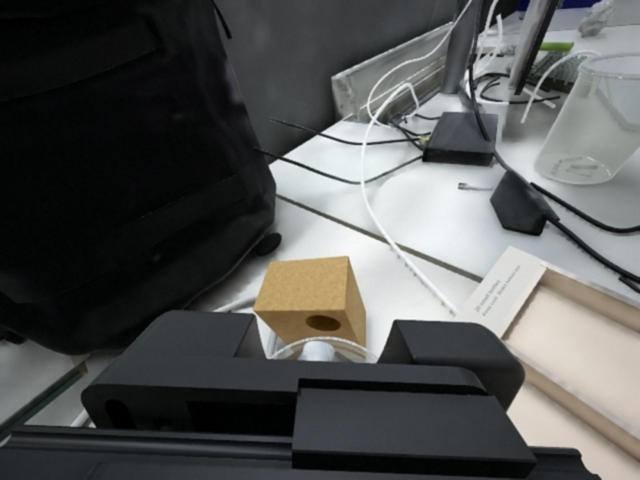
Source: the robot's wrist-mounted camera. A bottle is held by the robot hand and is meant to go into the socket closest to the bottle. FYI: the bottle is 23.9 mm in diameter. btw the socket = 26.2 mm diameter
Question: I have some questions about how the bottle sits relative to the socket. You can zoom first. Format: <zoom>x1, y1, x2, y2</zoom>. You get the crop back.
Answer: <zoom>270, 290, 370, 390</zoom>
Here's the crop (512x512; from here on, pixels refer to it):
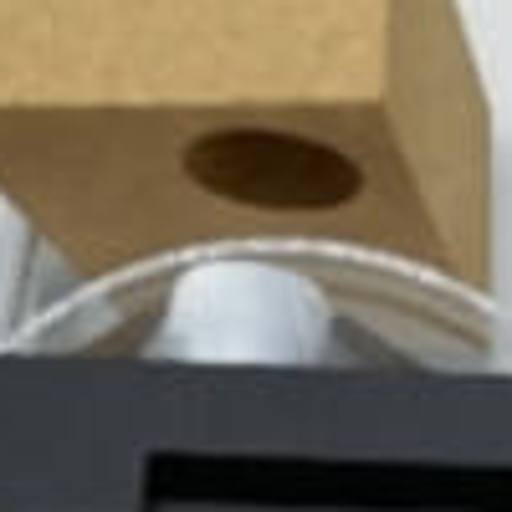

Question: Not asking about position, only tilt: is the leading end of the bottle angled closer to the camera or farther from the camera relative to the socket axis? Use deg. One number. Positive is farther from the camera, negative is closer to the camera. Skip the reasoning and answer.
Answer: 7

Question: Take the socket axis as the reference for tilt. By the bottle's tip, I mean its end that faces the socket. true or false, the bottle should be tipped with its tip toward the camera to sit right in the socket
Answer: true
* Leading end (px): (252, 297)
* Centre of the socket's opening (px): (271, 172)
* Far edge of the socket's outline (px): (266, 208)
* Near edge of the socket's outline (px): (276, 131)
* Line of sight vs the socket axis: 67 degrees
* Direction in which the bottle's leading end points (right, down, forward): [0.12, -0.63, 0.77]
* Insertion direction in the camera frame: [0.14, -0.72, 0.68]
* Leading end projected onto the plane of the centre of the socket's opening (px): (268, 177)
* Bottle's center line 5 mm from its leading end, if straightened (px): (246, 337)
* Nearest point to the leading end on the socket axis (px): (254, 293)
